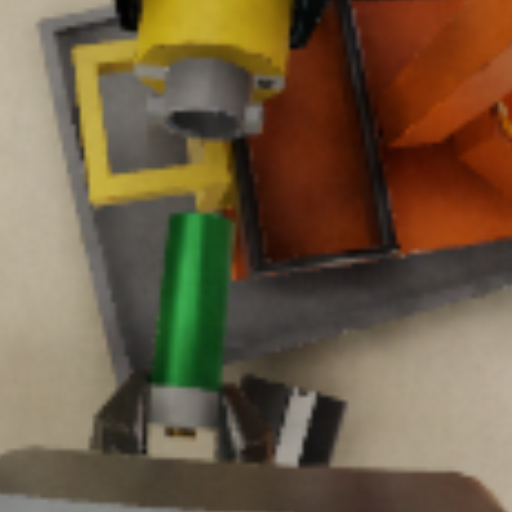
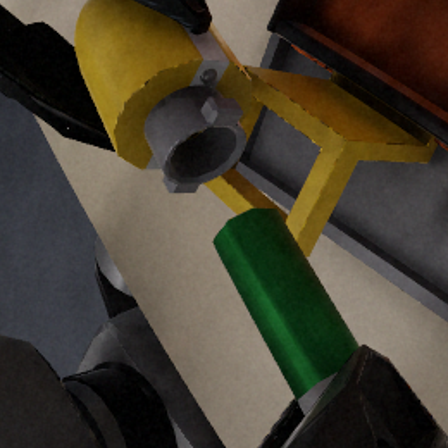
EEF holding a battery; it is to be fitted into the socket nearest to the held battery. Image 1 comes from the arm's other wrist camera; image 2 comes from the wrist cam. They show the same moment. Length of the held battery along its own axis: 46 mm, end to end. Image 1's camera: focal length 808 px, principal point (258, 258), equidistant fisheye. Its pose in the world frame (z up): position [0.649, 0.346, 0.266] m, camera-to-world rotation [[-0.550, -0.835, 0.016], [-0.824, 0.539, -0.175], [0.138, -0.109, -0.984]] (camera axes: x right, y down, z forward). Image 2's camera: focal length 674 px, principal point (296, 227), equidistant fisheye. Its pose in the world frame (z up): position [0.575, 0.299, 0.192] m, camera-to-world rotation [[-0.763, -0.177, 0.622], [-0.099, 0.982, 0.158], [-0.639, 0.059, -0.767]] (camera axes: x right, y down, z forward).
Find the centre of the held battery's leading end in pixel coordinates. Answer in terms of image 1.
(201, 219)
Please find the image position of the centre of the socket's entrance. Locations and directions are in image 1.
(203, 125)
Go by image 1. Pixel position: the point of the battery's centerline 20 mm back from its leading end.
(192, 312)
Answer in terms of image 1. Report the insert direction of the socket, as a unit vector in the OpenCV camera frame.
[0.09, -0.97, 0.21]
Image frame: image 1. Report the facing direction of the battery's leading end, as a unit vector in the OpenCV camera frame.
[0.09, -0.97, 0.21]
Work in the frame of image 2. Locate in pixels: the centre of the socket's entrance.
(205, 155)
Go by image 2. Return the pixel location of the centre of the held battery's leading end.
(245, 228)
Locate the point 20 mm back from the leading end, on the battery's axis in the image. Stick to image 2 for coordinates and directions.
(292, 311)
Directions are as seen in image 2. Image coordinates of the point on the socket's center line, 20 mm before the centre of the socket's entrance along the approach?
(245, 225)
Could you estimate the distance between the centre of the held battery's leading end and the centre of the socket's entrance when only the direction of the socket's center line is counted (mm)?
22
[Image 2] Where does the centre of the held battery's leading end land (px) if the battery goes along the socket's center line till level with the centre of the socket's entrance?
(200, 149)
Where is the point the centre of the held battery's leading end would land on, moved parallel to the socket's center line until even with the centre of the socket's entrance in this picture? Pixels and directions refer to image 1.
(212, 122)
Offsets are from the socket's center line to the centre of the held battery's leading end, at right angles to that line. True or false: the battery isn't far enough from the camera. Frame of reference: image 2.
True
